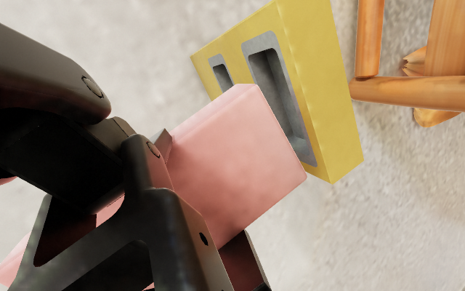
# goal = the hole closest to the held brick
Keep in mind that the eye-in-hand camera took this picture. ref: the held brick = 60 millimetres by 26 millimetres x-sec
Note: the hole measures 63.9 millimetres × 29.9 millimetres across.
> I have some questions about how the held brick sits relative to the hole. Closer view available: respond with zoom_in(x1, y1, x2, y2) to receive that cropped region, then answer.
zoom_in(100, 0, 390, 290)
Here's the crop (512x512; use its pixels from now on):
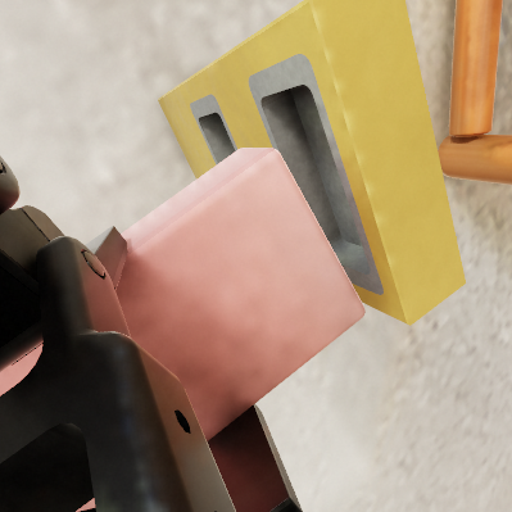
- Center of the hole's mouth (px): (315,186)
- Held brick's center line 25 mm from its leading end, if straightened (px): (240,272)
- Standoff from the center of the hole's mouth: 14 mm
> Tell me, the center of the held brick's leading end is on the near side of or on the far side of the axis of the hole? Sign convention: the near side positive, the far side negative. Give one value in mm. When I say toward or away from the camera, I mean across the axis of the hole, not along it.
8
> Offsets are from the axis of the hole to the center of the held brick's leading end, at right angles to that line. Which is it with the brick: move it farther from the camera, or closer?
Move it farther from the camera, 8 mm.
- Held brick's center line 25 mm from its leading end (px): (242,278)
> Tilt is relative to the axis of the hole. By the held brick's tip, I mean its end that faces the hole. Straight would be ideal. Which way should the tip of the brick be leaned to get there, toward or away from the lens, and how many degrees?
Away from the lens, 8°
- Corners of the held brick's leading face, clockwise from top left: (244,144), (278,144), (371,313), (327,286)
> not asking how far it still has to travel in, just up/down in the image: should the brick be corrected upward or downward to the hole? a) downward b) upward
b
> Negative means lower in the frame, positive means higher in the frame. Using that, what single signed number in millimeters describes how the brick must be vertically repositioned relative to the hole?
+10 mm
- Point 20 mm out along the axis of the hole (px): (266,216)
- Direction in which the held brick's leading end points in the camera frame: [0.80, -0.60, 0.10]
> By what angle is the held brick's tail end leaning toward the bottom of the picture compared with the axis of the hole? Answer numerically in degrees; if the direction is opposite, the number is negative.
5
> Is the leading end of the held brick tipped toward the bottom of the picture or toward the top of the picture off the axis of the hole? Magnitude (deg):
5 degrees up
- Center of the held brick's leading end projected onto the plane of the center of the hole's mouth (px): (342,207)
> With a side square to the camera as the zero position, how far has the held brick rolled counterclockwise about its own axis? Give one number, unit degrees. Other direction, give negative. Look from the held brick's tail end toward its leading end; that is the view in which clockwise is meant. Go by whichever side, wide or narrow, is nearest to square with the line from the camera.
-27
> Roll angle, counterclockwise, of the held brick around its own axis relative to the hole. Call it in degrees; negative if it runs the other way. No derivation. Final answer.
1
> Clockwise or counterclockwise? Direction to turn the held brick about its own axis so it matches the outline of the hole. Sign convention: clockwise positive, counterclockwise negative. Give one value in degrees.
1
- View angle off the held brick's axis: 73 degrees
